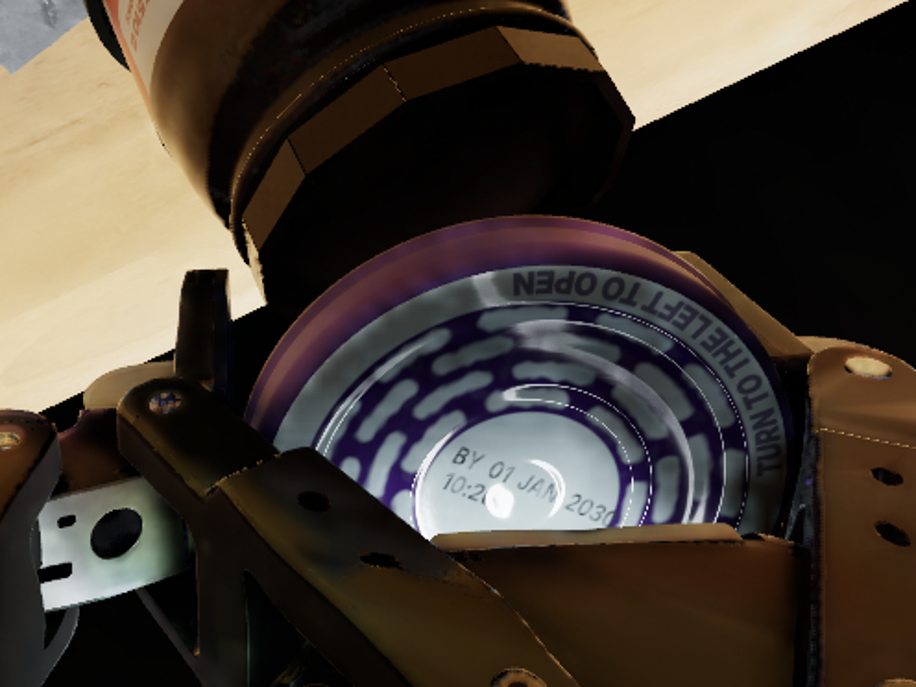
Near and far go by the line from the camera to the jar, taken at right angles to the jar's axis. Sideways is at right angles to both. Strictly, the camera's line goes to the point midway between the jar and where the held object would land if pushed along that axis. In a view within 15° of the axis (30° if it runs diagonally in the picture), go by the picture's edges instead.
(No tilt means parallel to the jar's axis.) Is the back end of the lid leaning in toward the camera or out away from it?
toward

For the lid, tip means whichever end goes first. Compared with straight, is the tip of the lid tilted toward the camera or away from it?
The tip is tilted 35° away from the camera.

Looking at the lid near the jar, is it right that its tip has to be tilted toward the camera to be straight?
Yes

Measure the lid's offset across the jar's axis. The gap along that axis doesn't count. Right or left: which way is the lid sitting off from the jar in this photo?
left

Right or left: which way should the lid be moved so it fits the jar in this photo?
right

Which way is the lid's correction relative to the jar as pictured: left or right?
Right
